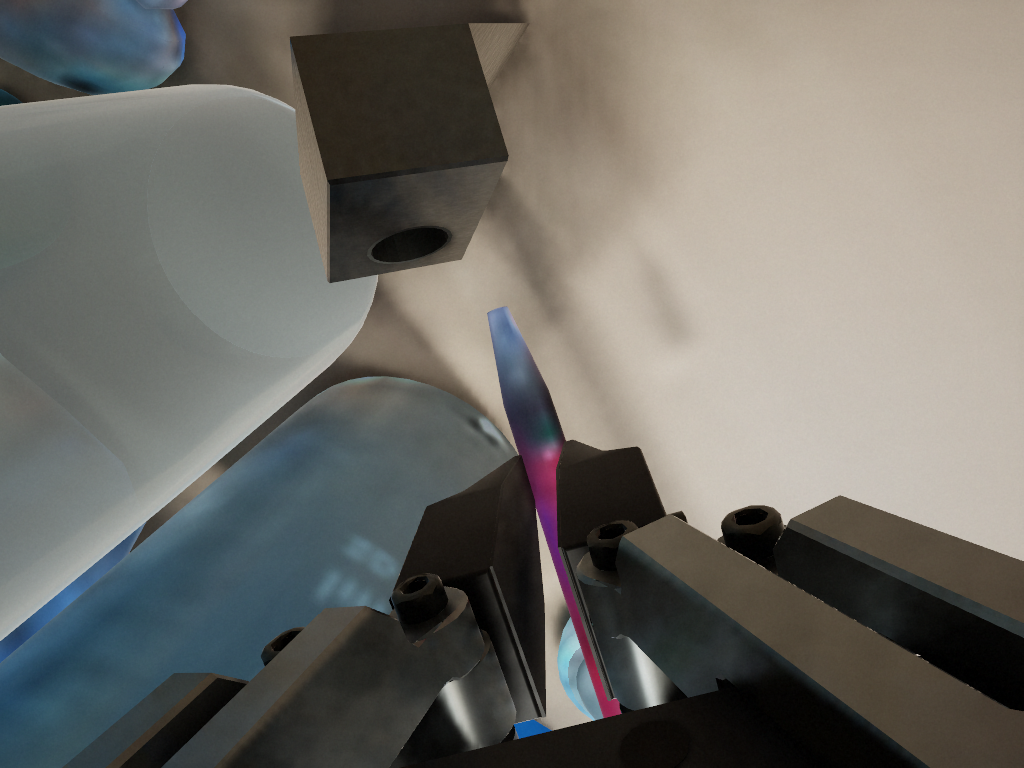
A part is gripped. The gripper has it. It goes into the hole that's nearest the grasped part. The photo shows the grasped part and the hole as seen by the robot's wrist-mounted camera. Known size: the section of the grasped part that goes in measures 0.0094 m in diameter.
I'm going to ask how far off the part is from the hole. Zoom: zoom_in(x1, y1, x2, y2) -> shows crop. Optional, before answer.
zoom_in(340, 160, 650, 470)
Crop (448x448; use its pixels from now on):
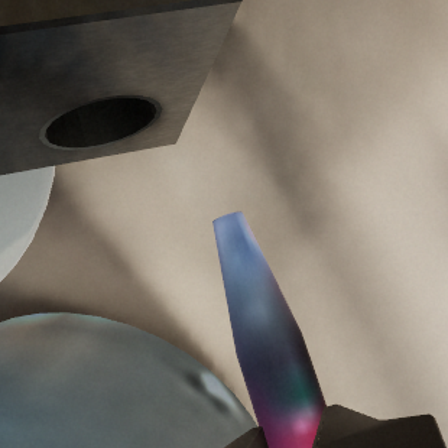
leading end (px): x=227, y=217
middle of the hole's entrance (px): x=101, y=123
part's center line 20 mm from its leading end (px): x=272, y=355
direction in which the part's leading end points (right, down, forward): [-0.31, -0.95, 0.09]
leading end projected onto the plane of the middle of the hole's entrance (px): x=201, y=128
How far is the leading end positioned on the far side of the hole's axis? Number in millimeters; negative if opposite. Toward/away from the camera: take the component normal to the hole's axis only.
11.6
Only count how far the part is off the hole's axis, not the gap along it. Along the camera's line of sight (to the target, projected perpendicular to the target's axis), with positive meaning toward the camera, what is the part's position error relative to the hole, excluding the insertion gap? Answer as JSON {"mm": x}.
{"mm": -11.6}
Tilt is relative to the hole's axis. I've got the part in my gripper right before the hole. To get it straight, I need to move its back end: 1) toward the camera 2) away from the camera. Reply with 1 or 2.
1
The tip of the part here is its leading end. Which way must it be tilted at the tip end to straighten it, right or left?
right
